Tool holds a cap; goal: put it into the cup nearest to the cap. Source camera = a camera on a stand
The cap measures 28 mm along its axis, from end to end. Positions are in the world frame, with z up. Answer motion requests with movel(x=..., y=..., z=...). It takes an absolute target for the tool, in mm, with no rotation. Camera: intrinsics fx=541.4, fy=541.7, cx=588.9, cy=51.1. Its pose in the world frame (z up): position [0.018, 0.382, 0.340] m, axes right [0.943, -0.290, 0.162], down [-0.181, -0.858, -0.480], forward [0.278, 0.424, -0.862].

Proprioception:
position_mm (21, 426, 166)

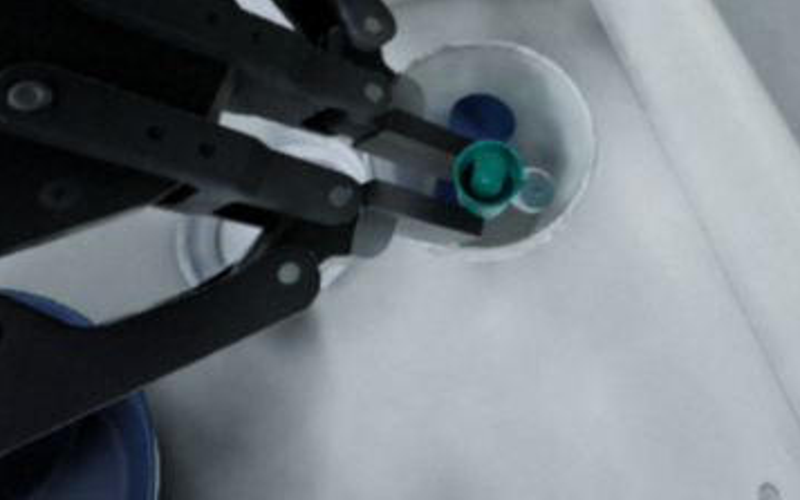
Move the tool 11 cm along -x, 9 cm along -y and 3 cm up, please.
movel(x=-89, y=336, z=196)
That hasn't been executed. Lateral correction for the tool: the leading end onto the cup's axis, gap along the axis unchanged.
movel(x=28, y=457, z=166)
